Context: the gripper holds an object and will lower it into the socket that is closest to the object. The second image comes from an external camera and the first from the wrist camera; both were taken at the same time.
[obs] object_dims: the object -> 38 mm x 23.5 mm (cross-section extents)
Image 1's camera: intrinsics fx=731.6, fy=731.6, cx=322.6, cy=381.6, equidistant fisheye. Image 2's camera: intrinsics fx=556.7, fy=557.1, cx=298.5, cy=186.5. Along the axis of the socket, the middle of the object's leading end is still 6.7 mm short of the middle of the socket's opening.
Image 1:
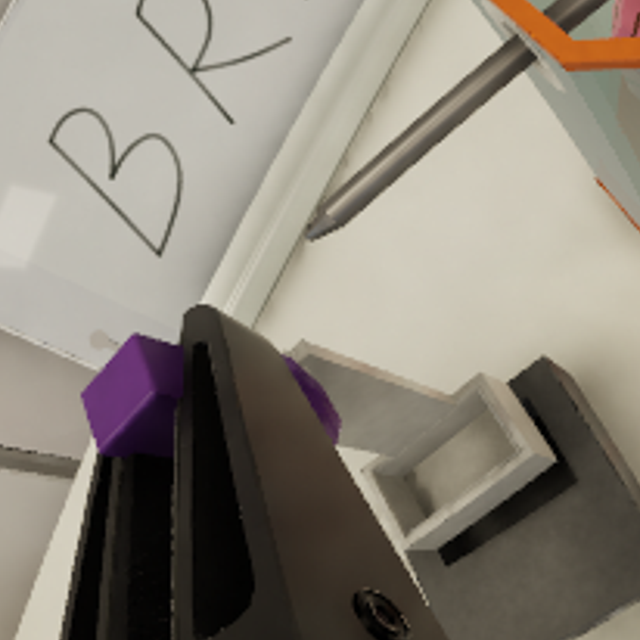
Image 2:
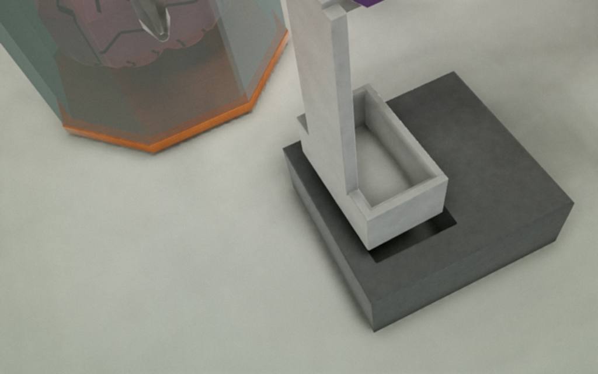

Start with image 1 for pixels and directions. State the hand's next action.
Roll the object 2° clockwise, as seen from its tail end. Move the object 2.5 mm toward the bottom of the picture and 1.8 mm to the near side. Then push it straight in.
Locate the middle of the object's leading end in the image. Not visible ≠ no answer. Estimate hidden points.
[471, 468]
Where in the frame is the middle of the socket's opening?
[486, 482]
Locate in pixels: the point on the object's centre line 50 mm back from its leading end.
[357, 445]
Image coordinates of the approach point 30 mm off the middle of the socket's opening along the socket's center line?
[430, 469]
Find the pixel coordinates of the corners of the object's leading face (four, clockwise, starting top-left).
[393, 474], [507, 383], [558, 460], [435, 550]
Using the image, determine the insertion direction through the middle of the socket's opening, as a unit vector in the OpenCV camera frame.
[0.59, 0.21, 0.78]
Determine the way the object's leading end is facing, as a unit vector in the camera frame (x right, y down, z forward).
[0.60, 0.18, 0.78]
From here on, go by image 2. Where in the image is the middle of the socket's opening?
[380, 189]
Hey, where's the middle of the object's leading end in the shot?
[369, 180]
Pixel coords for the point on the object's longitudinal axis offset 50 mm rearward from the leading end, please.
[365, 47]
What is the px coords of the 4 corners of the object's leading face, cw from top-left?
[302, 151], [369, 118], [443, 212], [368, 251]
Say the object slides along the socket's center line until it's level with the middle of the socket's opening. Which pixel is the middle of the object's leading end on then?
[370, 192]
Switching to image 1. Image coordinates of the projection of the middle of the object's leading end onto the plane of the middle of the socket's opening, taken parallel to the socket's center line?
[482, 471]
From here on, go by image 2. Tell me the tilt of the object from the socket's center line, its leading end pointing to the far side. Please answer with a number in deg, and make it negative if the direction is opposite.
0
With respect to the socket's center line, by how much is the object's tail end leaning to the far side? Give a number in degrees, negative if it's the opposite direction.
0
